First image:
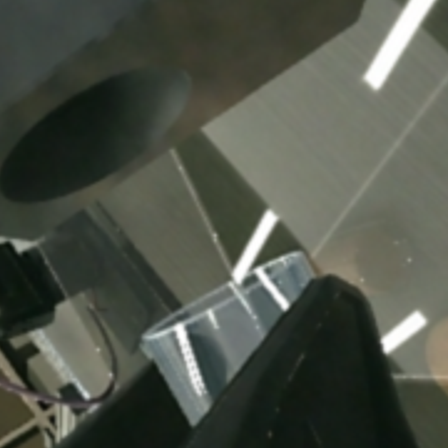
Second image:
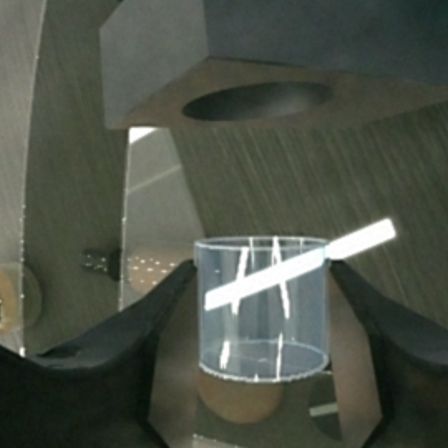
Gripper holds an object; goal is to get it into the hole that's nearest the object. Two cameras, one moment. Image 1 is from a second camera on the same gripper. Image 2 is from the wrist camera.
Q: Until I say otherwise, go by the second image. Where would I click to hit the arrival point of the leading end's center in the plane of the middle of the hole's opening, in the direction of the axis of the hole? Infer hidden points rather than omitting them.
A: (246, 113)

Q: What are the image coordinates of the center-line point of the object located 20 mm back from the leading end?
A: (262, 310)

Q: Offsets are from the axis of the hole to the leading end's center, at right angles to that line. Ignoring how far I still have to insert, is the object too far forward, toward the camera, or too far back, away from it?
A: It's too far back.

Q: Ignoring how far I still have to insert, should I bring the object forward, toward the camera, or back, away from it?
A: I should bring it forward.

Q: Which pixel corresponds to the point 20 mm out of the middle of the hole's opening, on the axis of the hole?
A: (268, 177)

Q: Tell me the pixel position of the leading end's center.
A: (262, 241)

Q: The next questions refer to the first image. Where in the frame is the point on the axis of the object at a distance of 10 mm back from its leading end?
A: (242, 333)

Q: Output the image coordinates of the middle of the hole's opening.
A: (99, 141)

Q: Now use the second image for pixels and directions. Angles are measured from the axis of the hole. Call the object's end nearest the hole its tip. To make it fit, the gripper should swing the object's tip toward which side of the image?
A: Left

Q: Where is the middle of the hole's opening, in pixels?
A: (258, 103)

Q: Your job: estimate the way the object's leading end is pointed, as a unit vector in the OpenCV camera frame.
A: [0.00, -1.00, 0.01]

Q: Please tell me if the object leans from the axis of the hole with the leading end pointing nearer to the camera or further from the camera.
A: Nearer

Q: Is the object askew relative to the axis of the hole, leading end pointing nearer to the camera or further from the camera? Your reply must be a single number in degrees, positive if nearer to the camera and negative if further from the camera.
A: 2

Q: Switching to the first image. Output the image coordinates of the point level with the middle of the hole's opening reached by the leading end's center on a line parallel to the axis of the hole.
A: (127, 145)

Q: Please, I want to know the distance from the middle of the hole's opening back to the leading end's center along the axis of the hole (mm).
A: 36.8 mm

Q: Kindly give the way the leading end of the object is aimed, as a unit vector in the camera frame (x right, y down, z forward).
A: [-0.47, -0.87, -0.13]

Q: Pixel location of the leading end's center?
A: (220, 293)

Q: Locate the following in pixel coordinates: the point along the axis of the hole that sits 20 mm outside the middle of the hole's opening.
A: (155, 229)
